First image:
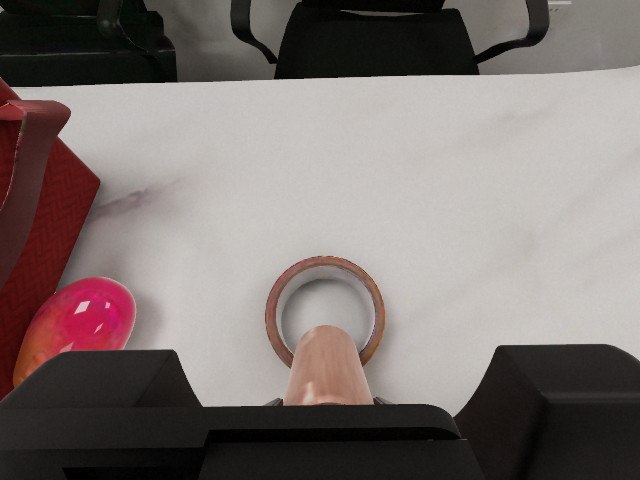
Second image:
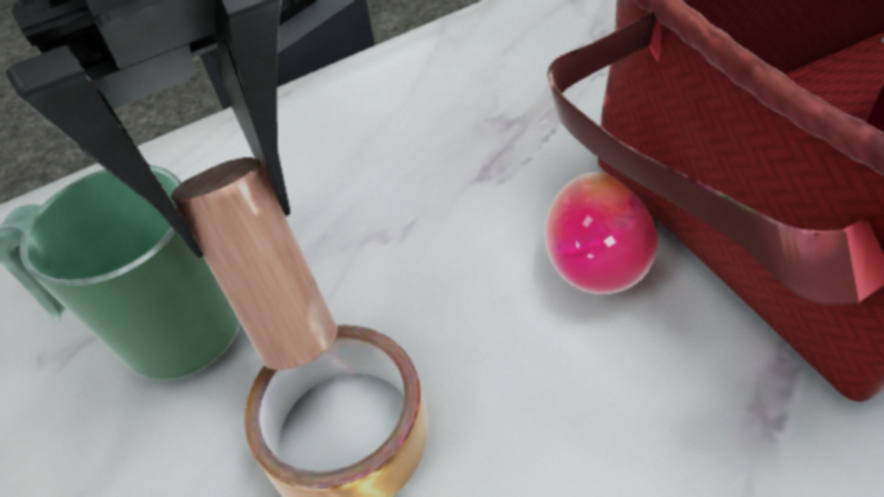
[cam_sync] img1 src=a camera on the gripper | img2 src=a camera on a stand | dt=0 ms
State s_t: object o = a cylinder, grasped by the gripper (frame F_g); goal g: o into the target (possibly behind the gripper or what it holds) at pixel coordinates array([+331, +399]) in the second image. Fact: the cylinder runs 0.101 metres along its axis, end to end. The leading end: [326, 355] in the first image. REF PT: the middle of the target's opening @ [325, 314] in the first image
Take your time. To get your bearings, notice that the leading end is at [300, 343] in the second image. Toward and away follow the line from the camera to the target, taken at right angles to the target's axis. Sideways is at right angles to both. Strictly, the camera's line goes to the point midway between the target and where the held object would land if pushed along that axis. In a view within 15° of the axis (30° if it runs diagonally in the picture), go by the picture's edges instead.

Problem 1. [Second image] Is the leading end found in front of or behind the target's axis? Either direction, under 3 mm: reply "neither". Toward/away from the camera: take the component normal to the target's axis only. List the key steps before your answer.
Leading end at [300, 343], target at [331, 399]
Gap along the axis ≈ 15.6 mm
Pushed straight in, it lands at [307, 358]
Its miss has a component of 47.2 px away from the viewer
Scale that way ≈ 1.54 px/mm
Offset = 47.2 / 1.54 = 30.6 mm
So: Behind

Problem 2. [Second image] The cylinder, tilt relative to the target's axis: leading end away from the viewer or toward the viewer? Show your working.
If it were straight, the cylinder would be seen about 37° from end-on
It's seen about 59° from end-on
Its top leans 59 - 37 = 22° away from the viewer, so its leading end points toward the viewer
So: Toward
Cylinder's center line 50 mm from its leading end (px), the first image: [326, 390]
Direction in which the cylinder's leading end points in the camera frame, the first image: [0.01, 0.00, 1.00]
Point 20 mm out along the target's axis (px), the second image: [322, 380]
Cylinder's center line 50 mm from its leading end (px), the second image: [261, 266]
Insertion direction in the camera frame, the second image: [0.10, 0.66, 0.75]
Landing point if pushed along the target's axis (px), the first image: [325, 356]

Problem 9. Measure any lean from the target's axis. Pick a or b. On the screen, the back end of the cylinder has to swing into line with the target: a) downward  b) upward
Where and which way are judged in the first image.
b

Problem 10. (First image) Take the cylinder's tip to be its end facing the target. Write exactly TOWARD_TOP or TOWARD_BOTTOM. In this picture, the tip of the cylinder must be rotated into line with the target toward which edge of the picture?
TOWARD_BOTTOM
